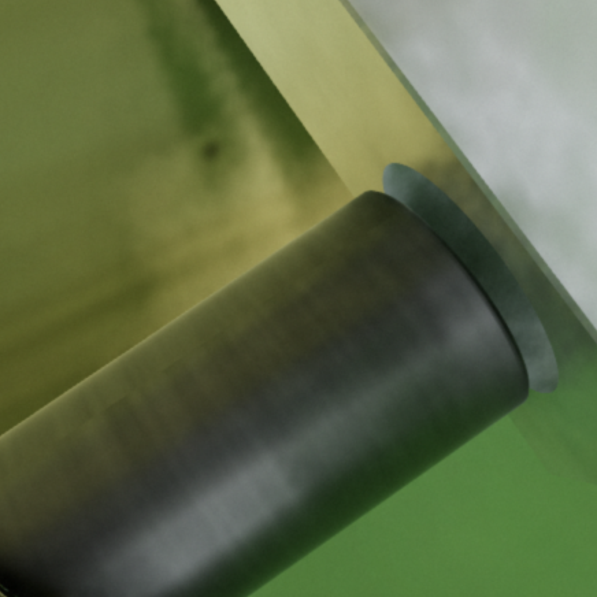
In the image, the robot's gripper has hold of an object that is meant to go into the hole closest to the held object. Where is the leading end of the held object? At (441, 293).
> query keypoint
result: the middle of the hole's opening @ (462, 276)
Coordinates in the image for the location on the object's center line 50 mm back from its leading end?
(109, 520)

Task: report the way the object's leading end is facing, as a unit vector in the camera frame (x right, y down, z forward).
[0.83, -0.55, 0.07]

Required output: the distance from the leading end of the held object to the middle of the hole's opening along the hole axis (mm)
2 mm

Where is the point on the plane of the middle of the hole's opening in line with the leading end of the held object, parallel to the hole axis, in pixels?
(457, 283)

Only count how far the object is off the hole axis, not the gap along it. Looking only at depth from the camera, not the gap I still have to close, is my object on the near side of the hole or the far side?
It's on the far side.

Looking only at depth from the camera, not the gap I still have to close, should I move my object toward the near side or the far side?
Toward the near side.

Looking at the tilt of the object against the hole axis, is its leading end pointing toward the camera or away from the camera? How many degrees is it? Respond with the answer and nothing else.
Away, 2°

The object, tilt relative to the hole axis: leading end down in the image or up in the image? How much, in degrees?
Up, 2°

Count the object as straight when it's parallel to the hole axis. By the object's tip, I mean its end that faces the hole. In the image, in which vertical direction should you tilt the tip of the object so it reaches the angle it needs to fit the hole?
Down
